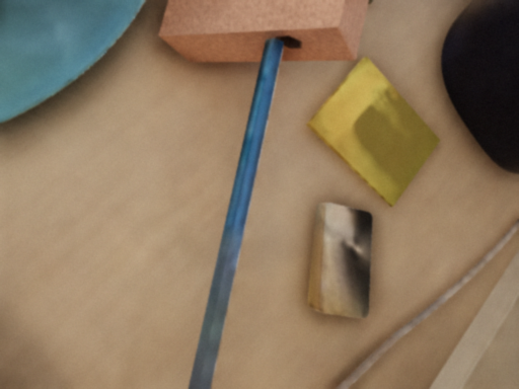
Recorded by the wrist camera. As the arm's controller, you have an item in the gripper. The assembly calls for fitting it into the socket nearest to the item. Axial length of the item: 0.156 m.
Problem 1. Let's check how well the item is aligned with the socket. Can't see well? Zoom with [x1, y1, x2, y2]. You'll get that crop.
[210, 30, 320, 140]
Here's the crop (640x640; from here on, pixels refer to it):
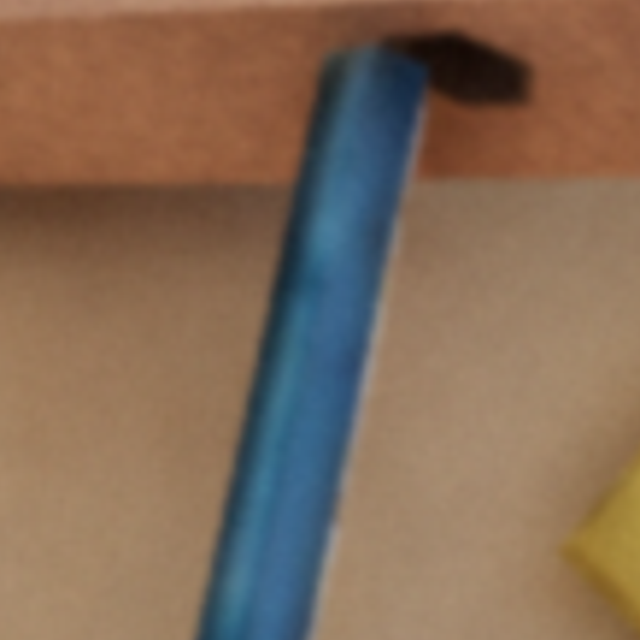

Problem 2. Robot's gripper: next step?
Tilt the item's rear end 4° away from the camera, pivoting on its leading end. Shift the item 5.2 mm right and 1.9 mm towards the camera. Then guide it straight in.
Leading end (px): (381, 69)
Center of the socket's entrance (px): (462, 69)
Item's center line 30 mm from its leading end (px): (289, 495)
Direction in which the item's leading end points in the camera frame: [0.20, -0.96, 0.20]
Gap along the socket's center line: 0.4 mm
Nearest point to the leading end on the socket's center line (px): (461, 75)
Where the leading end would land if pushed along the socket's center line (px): (382, 63)
